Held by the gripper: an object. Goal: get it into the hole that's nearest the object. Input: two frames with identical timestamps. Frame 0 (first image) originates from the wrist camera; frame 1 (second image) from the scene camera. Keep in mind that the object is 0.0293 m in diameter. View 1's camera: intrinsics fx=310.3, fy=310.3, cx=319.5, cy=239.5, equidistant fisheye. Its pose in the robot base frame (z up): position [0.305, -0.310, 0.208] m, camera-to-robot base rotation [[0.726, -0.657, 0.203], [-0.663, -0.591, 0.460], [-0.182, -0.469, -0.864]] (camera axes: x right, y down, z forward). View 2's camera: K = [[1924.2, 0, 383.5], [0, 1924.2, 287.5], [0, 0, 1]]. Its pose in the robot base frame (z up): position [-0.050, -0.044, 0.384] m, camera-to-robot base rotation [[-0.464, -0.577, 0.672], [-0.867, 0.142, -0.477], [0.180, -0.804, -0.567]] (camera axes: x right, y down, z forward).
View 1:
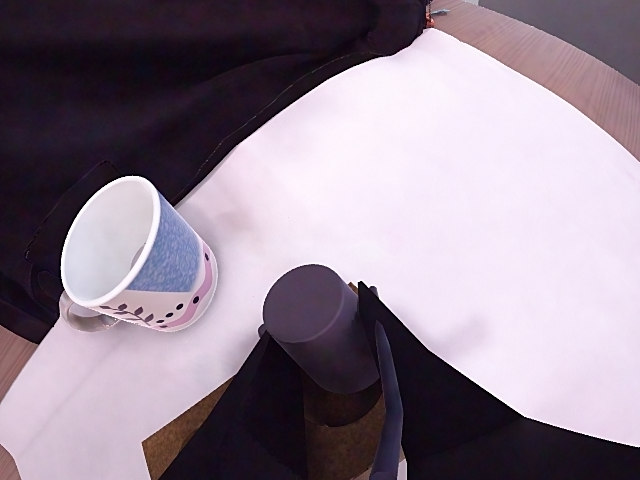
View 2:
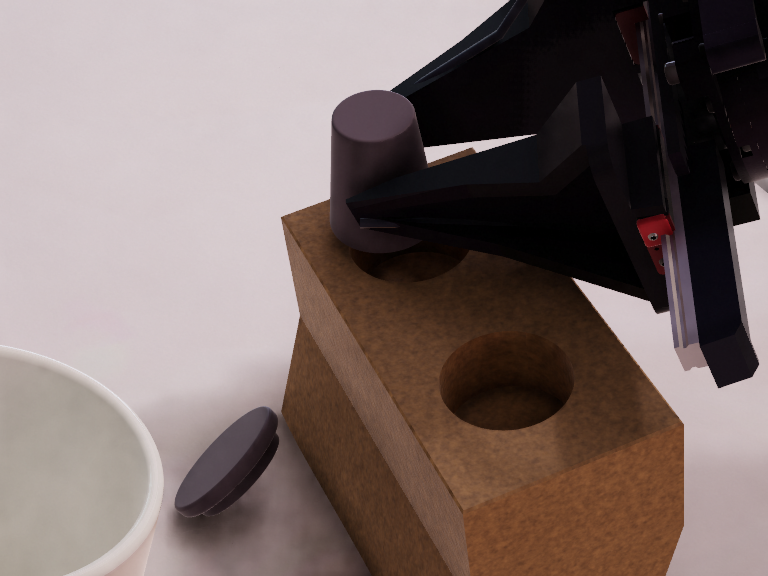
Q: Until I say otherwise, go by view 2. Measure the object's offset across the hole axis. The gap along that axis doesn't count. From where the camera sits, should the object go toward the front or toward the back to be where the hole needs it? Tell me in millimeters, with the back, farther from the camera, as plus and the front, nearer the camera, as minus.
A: -7.3 mm

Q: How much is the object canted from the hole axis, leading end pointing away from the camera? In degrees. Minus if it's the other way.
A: 0

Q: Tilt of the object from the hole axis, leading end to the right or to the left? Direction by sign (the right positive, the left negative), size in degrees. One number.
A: -1

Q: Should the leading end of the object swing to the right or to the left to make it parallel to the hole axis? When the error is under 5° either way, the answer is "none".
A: none

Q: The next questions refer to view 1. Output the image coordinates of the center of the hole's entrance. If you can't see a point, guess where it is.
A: [335, 377]

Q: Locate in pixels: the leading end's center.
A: [347, 350]

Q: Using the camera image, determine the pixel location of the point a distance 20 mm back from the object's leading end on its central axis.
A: [324, 326]

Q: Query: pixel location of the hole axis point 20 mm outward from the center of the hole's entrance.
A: [310, 357]

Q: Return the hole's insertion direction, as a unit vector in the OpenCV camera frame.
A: [0.39, 0.63, 0.67]

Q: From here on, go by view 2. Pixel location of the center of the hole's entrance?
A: [410, 239]

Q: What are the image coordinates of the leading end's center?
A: [384, 215]

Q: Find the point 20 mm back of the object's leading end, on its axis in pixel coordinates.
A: [377, 158]

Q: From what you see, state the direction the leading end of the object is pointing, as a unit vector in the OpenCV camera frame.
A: [0.08, 0.71, 0.69]

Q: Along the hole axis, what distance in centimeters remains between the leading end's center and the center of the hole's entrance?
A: 0.31 cm

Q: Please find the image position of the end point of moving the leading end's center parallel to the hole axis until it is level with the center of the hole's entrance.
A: [385, 224]

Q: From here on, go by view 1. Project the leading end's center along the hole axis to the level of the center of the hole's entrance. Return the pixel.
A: [350, 353]
